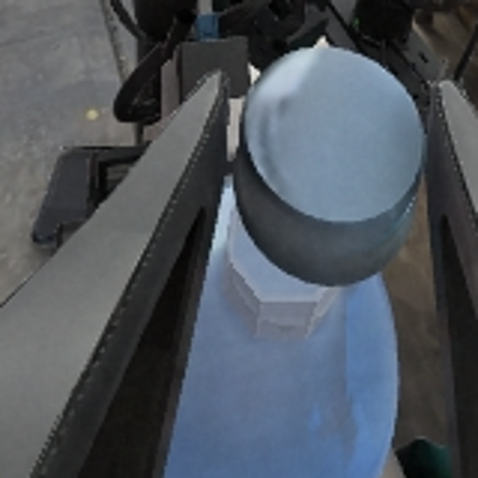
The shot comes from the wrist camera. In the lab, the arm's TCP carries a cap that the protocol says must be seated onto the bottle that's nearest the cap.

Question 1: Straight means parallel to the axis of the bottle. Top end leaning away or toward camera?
toward
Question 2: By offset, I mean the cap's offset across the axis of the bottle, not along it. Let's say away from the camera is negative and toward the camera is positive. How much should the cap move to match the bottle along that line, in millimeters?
-4.5 mm
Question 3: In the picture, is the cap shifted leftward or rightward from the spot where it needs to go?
It's shifted rightward.
